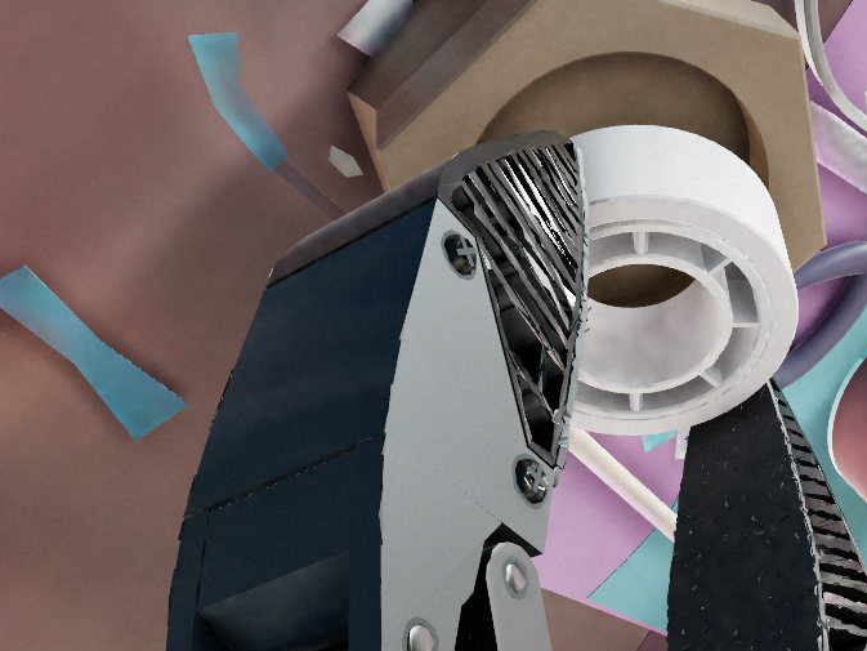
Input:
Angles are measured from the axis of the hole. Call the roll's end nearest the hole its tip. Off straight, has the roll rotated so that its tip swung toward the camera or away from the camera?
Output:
Toward the camera
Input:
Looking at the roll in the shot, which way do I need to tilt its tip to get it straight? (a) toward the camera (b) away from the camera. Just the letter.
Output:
b
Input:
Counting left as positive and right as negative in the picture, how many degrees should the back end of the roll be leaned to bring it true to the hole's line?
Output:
-11°
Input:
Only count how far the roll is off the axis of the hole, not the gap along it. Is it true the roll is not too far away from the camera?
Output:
No
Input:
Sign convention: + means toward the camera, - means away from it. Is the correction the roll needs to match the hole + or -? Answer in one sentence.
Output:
The correction is +.
